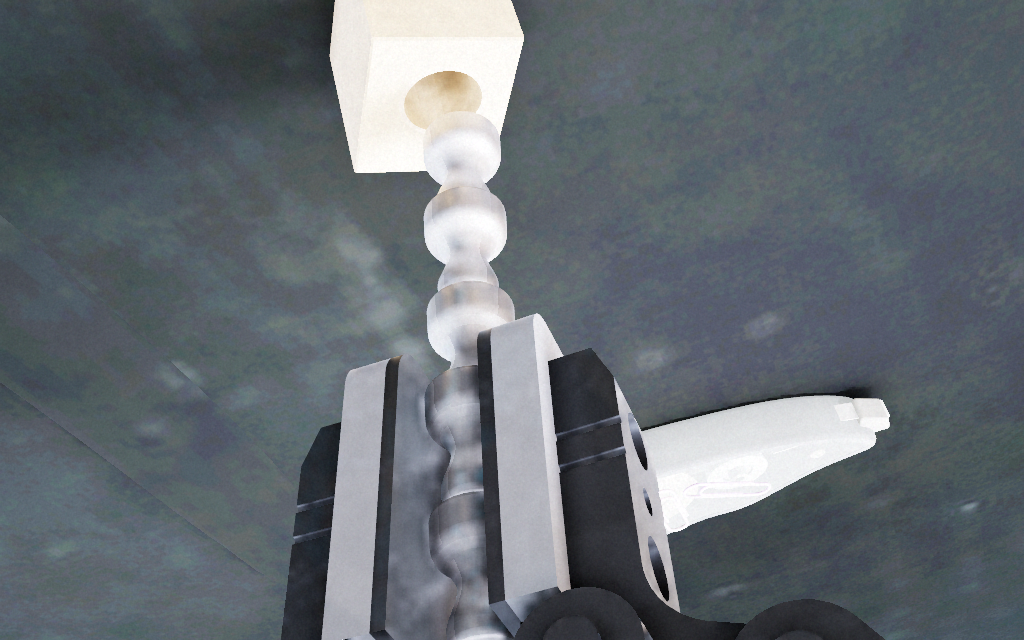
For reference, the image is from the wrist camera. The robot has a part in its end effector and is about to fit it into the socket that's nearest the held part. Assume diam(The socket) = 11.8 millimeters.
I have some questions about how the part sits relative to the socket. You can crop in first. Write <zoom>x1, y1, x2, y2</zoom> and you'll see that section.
<zoom>270, 0, 640, 370</zoom>
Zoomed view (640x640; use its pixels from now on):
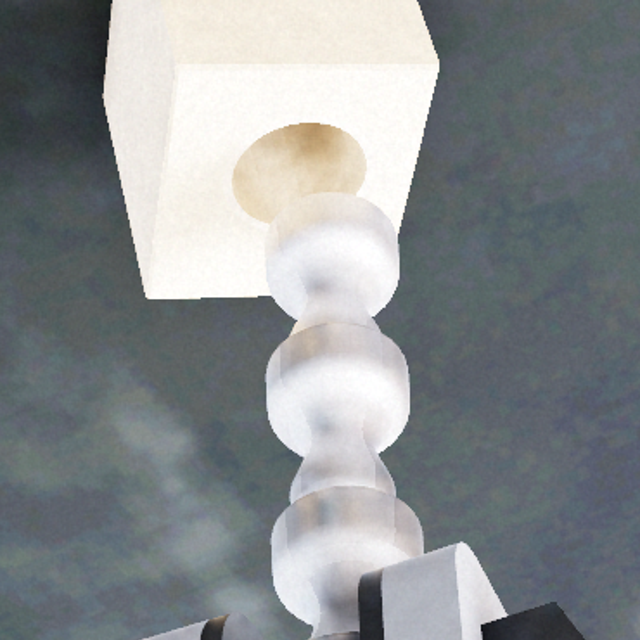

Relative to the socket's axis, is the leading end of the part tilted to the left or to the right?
Right

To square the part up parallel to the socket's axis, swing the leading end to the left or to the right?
Left

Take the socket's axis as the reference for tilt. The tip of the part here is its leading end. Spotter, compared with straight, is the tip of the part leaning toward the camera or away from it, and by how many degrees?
Away from the camera, 8°

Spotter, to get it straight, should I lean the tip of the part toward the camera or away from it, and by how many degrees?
Toward the camera, 8°

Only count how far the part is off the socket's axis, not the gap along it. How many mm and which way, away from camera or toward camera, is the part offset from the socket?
1.4 mm toward the camera.

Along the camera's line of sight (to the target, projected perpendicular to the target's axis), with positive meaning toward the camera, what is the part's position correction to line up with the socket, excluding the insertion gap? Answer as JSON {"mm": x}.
{"mm": -1.4}

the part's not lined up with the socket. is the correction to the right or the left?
to the left

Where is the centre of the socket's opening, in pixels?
(299, 175)

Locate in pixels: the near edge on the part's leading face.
(317, 189)

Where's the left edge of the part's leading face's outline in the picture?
(266, 254)

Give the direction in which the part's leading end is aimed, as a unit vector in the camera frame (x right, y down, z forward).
[-0.06, -0.73, 0.68]

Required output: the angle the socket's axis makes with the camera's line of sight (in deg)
44°

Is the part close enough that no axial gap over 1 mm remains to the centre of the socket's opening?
No

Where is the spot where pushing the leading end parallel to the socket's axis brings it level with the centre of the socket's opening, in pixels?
(307, 160)

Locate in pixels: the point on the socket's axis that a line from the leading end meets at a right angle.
(322, 257)
